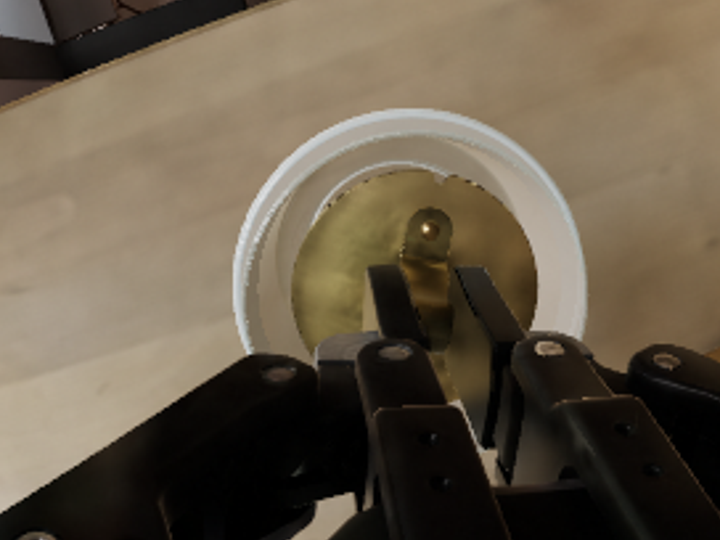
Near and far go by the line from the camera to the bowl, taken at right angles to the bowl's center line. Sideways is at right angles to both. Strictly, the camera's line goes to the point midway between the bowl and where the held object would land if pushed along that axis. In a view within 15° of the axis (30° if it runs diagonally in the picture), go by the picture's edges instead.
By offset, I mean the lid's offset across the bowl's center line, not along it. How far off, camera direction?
4.3 mm too close to the camera.
